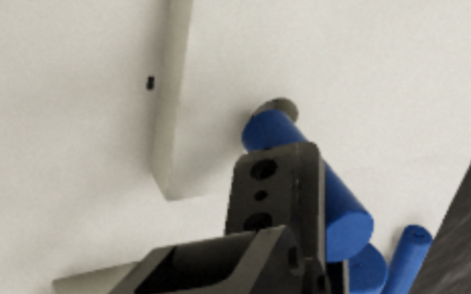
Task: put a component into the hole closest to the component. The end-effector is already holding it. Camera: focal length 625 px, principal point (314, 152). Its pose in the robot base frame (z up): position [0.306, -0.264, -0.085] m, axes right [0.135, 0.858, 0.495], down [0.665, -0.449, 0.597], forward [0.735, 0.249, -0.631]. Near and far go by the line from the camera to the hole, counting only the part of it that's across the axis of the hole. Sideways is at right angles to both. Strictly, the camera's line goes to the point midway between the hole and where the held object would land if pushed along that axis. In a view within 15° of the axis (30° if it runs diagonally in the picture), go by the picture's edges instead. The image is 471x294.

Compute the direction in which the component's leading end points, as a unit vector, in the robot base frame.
[0.11, 0.04, -0.99]

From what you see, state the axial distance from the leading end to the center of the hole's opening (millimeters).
4 mm

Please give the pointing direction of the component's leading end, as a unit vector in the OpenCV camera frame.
[-0.45, -0.54, 0.72]

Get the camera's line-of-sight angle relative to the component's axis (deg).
40 degrees

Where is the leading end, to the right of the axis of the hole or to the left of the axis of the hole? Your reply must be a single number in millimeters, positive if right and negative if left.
-3

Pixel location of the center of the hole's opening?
(273, 122)

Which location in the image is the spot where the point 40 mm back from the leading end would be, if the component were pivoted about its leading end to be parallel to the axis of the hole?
(337, 223)

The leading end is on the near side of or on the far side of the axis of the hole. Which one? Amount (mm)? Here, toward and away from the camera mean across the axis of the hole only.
Near side, 2 mm

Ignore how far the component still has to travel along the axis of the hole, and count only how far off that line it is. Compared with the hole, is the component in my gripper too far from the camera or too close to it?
It's too close to the camera.

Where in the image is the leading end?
(266, 132)

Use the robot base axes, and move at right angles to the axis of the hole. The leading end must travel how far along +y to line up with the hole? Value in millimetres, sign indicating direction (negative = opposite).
+4

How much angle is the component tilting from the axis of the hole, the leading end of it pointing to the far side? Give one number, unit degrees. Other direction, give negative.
+7

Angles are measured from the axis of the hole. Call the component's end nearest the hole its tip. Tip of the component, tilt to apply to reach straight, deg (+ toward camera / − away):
7°

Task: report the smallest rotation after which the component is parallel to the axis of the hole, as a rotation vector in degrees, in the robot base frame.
[-2, 6, 0]

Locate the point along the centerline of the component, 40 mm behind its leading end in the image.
(329, 215)

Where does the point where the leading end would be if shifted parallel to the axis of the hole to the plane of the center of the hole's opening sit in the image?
(260, 125)

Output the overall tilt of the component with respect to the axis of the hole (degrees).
7 degrees
